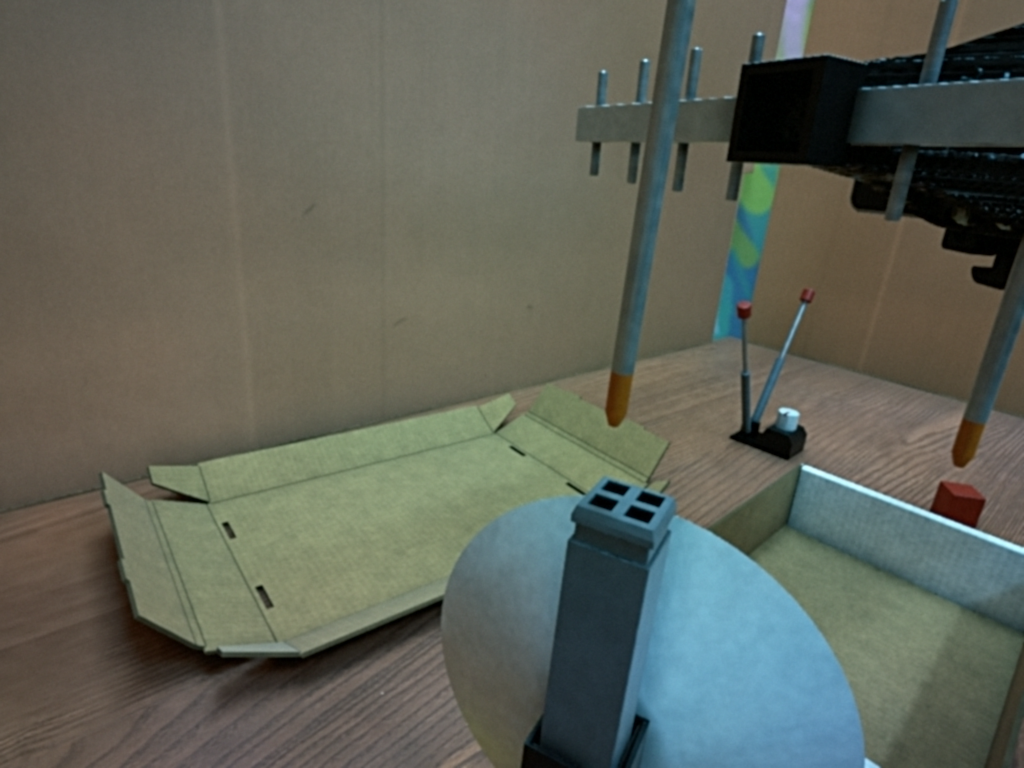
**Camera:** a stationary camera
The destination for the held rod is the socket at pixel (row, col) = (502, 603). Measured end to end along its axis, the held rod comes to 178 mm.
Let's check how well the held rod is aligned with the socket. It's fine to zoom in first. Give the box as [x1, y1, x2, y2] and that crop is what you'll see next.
[420, 280, 740, 600]
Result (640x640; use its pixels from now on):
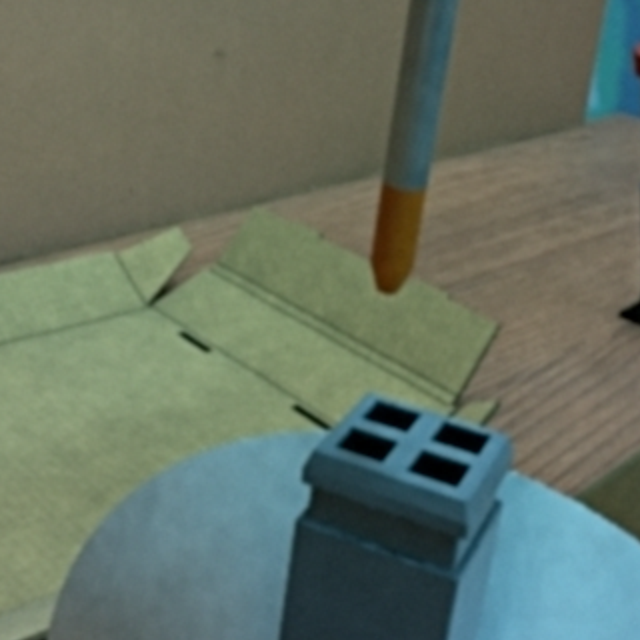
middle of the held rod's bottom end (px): [387, 291]
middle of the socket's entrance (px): [366, 445]
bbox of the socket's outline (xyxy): [333, 426, 399, 464]
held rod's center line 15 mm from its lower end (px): [405, 173]
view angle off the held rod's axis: 63.7°
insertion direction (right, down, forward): [-0.08, 0.94, 0.34]
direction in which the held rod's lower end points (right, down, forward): [-0.07, 0.91, 0.40]
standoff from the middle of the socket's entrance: 17 mm
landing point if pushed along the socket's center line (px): [368, 418]

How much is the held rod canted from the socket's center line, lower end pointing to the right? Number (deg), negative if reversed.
-0.7

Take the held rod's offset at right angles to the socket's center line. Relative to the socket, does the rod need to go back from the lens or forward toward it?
Forward toward the lens, 7 mm.

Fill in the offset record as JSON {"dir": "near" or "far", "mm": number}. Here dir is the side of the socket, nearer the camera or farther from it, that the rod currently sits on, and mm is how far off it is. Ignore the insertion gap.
{"dir": "far", "mm": 7}

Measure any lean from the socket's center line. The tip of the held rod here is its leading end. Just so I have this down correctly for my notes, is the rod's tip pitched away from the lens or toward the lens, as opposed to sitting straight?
Away
